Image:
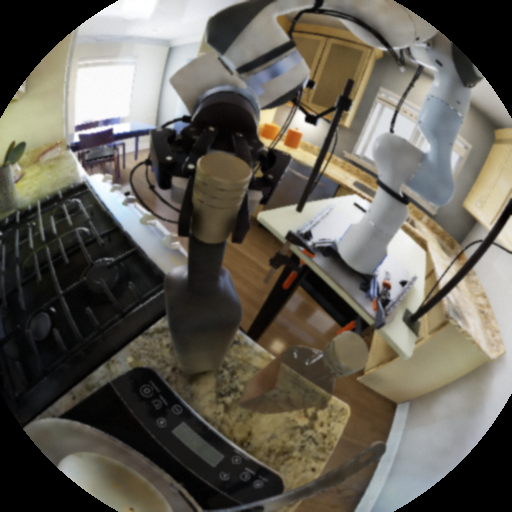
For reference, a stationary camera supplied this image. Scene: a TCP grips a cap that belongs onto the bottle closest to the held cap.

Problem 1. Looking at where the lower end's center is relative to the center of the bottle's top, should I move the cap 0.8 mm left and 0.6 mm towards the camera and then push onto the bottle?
No. Tilt the cap's top 2.4° left and 10.5° away from the camera, pivoting on its lower end. Then make that move, and guide it straight on.
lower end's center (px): [210, 227]
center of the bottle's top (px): [208, 232]
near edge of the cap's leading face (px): [208, 243]
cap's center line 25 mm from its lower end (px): [216, 200]
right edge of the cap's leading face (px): [231, 230]
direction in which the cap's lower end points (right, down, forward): [-0.31, 0.56, 0.77]
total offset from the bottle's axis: 1.0 mm
